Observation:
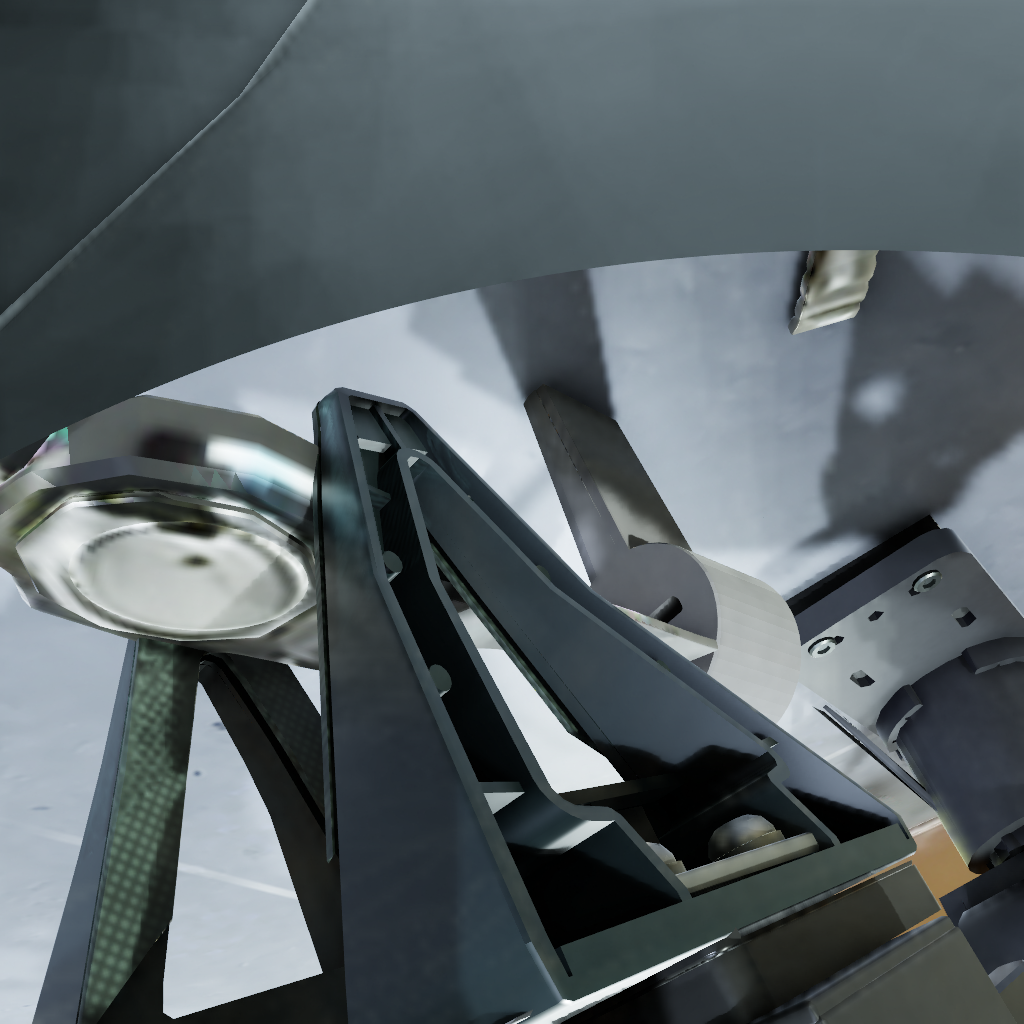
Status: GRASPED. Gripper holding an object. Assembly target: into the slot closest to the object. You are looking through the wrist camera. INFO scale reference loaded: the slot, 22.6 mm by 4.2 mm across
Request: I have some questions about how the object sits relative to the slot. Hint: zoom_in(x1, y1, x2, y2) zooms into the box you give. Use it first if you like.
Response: zoom_in(370, 380, 830, 840)
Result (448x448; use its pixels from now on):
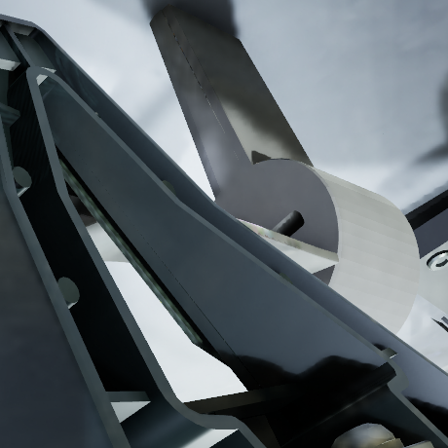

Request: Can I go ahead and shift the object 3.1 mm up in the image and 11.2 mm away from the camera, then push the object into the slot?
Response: Not yet. Roll the object 16° counterclockwise, as seen from its back end. Then make that move, and guide it straight in.

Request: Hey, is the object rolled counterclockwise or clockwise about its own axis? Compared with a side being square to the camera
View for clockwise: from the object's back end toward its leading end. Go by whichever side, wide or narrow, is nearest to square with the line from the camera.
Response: Counterclockwise
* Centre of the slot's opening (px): (262, 248)
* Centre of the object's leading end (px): (296, 276)
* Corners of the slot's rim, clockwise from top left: (222, 272), (297, 206), (305, 223), (228, 289)
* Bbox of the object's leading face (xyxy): [255, 252, 339, 298]
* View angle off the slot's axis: 43°
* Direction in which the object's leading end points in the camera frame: [0.73, 0.30, 0.62]
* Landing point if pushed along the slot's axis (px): (299, 276)
